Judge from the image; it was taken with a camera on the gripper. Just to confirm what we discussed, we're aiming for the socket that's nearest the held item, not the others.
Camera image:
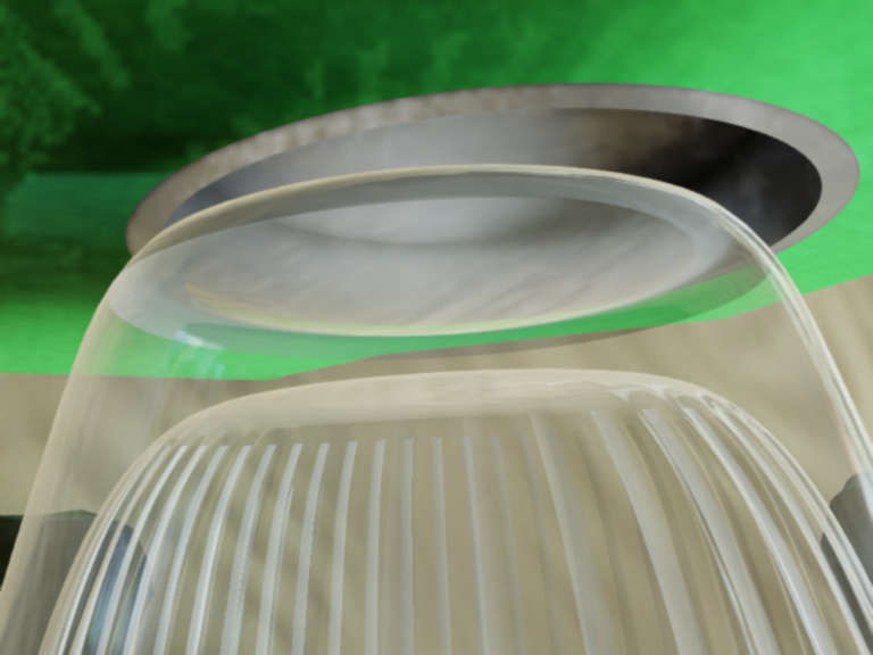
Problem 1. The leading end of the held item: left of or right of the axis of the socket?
left

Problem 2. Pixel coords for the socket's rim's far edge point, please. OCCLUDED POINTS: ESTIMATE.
[478, 319]

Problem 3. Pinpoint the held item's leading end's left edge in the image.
[160, 305]

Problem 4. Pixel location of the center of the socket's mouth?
[480, 262]

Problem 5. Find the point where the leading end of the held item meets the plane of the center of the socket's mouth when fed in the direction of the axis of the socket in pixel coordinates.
[436, 242]

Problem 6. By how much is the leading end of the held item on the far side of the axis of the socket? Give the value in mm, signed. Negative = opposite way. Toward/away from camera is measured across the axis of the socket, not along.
-8.2

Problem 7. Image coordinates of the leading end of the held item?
[439, 286]

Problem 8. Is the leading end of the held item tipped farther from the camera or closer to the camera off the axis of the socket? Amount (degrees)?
1 degree farther

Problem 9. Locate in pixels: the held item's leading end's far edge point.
[450, 336]

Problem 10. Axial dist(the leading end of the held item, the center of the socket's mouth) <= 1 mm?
no

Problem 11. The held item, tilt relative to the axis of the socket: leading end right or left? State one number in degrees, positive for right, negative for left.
+1

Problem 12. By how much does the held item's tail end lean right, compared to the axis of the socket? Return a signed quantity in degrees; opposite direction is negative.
-1
